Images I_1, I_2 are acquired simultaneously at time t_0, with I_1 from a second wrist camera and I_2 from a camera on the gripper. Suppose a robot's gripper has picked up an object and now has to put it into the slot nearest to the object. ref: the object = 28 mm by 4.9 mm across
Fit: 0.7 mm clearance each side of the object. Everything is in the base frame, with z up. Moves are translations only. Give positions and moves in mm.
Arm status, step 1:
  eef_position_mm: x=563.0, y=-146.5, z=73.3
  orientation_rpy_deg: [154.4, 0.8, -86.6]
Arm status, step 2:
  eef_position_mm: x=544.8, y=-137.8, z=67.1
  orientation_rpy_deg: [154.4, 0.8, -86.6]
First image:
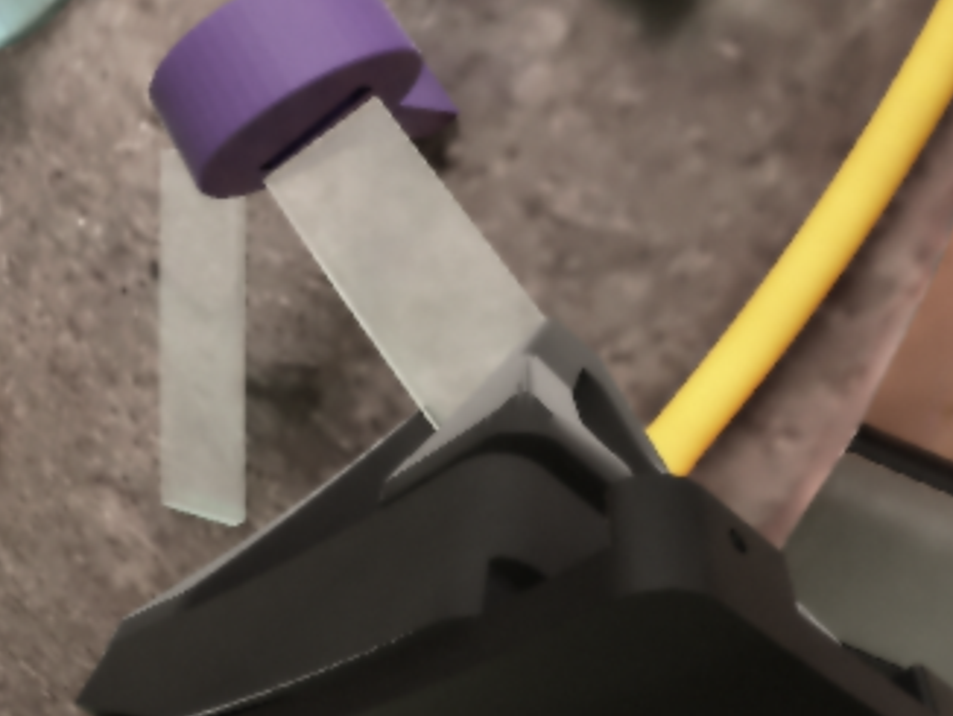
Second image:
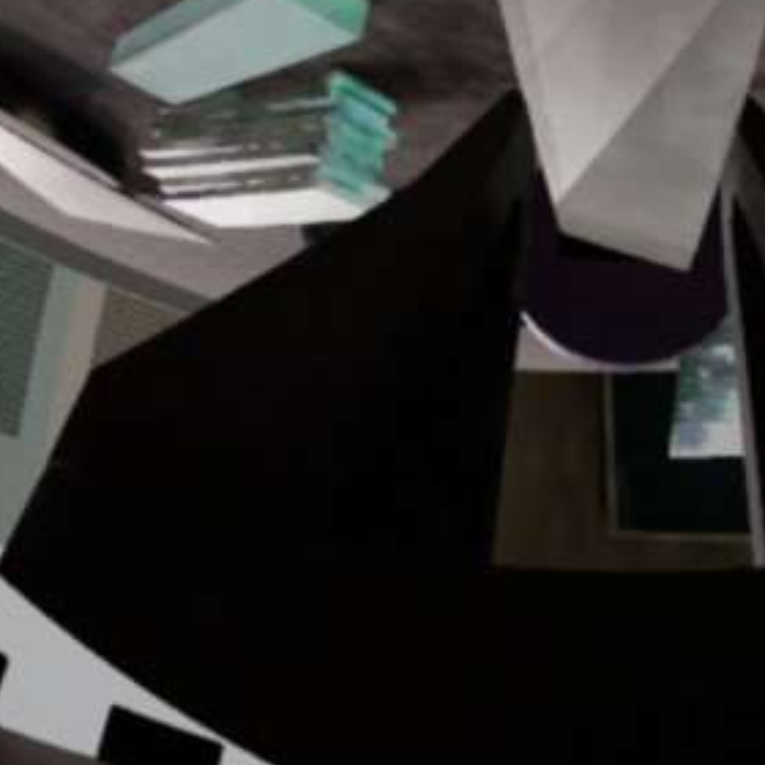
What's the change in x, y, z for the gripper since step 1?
x=-18.2, y=8.7, z=-6.2
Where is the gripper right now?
x=544.8, y=-137.8, z=67.1
